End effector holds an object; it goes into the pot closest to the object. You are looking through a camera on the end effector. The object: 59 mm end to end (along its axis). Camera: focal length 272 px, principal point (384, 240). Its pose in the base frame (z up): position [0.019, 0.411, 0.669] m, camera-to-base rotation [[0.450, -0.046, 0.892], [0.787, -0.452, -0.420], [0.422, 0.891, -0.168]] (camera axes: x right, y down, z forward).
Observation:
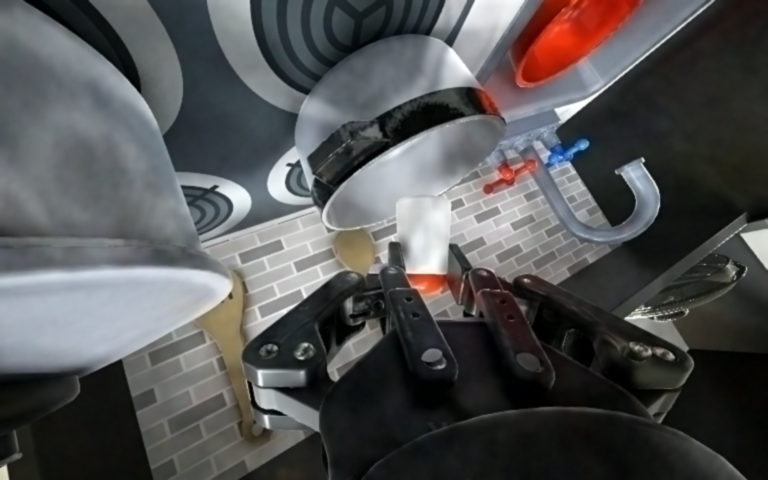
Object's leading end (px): (423, 201)
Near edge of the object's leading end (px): (420, 194)
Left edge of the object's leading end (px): (397, 202)
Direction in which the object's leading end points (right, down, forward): [0.03, -0.99, 0.11]
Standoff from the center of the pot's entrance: 13 mm
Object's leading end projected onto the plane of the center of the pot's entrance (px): (414, 184)

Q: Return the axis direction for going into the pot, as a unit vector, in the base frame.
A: [0.00, 0.00, -1.00]

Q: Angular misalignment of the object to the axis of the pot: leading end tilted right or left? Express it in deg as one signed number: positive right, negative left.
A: +27

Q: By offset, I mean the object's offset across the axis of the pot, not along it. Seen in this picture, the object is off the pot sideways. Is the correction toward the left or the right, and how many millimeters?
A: Toward the left, 1 mm

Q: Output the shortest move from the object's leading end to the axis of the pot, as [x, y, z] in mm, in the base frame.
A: [0.7, -1.5, 0.0]

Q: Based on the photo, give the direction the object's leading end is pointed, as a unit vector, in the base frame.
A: [0.16, 0.42, -0.89]
